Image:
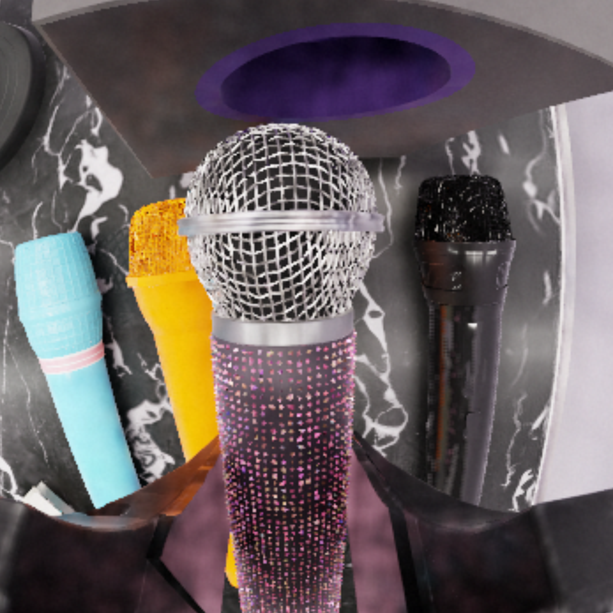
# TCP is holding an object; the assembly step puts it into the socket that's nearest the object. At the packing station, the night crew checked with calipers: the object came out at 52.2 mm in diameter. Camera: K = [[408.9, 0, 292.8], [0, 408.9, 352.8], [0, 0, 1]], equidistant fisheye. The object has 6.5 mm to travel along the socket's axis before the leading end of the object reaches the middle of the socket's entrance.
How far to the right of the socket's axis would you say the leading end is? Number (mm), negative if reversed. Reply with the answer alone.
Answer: -15
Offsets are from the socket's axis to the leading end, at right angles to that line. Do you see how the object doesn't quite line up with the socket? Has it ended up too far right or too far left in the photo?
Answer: It's ended up too far left.
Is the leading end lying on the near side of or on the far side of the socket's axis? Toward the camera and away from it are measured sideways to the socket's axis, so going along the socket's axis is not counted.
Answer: Far side
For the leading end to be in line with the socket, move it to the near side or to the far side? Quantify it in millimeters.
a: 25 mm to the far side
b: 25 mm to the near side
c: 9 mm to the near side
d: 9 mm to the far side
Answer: c
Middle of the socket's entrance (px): (335, 86)
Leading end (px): (279, 126)
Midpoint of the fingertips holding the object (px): (286, 425)
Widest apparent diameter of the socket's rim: 233 px
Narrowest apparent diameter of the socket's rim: 78 px
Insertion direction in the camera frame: [-0.11, -0.95, -0.29]
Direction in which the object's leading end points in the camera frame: [-0.01, -0.96, -0.29]
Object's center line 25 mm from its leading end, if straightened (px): (290, 219)
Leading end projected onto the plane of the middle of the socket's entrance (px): (276, 103)
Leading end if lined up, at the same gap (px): (339, 110)
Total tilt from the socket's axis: 6 deg
